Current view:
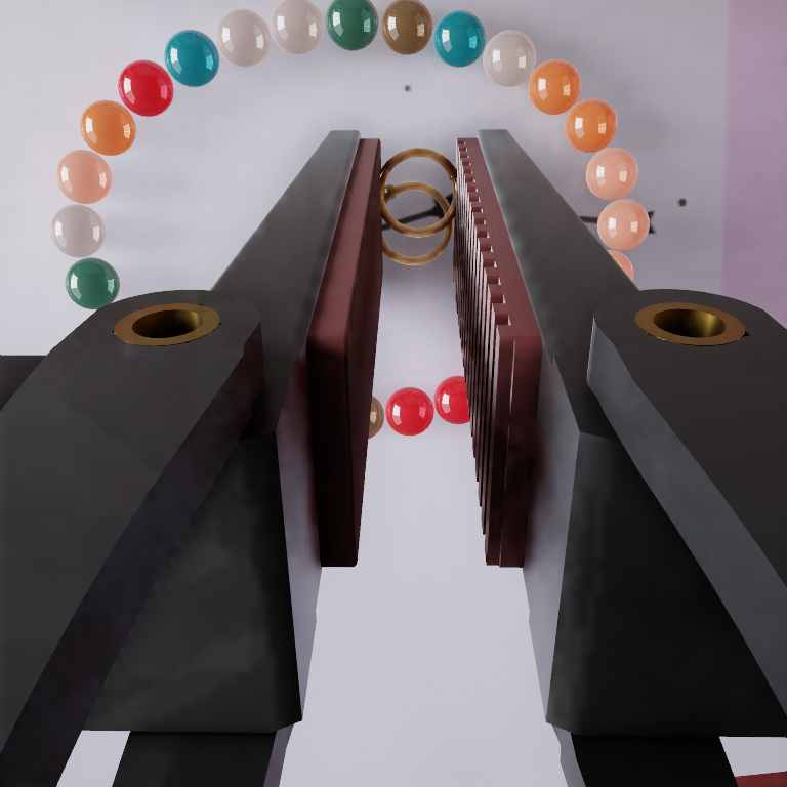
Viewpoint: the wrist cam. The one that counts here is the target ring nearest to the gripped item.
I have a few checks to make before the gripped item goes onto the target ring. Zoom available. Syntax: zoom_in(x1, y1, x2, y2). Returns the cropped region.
zoom_in(320, 80, 540, 300)
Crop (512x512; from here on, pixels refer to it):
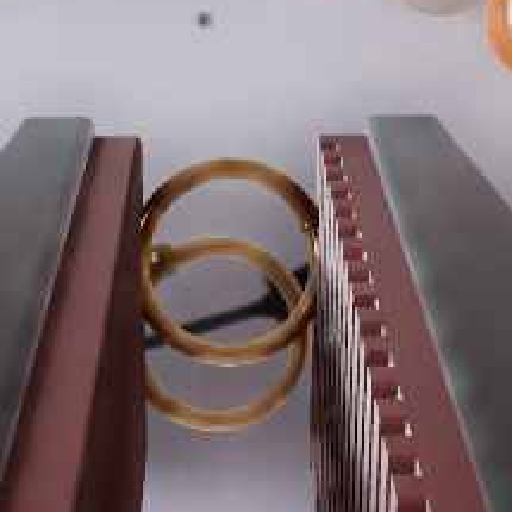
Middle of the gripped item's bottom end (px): (234, 260)
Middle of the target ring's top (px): (214, 329)
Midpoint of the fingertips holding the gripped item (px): (228, 310)
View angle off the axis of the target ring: 5 deg
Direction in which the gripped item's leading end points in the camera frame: [0.02, -0.24, 0.97]
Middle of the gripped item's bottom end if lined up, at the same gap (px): (220, 328)
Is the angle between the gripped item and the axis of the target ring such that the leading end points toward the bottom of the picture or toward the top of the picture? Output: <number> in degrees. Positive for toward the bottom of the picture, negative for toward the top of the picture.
-3
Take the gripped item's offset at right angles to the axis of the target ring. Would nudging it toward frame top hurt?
Yes
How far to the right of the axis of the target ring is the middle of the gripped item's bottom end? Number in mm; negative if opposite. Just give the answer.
0.9
